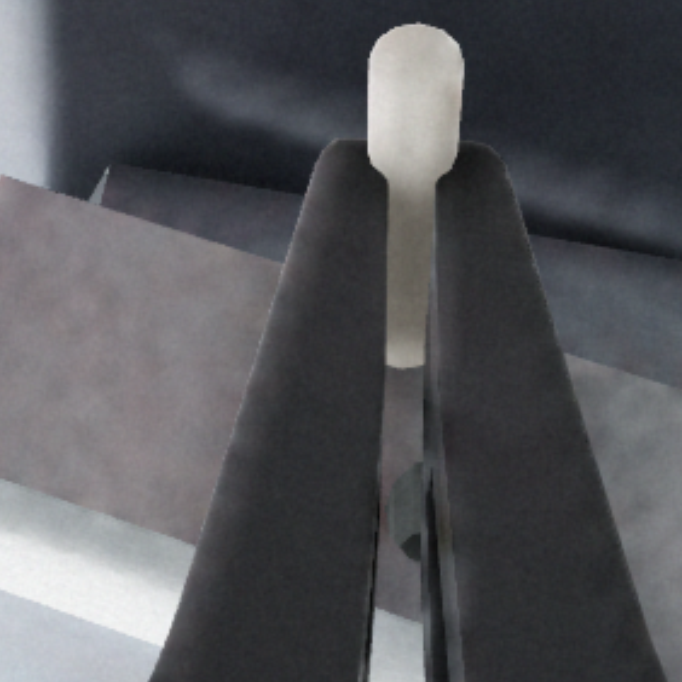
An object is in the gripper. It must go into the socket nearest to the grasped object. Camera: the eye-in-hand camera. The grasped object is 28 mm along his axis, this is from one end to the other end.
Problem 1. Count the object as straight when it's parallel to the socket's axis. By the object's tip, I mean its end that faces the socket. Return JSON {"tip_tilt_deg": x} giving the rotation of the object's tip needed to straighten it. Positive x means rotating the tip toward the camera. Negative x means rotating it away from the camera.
{"tip_tilt_deg": -8}

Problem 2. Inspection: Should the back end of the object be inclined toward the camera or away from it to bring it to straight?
The back end should be inclined 8° toward the camera.

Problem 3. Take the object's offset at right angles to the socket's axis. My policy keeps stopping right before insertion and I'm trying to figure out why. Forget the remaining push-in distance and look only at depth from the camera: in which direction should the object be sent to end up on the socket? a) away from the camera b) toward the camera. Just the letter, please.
b

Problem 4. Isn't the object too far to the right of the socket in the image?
No

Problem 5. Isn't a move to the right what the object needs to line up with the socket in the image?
Yes

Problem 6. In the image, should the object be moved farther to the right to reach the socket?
Yes
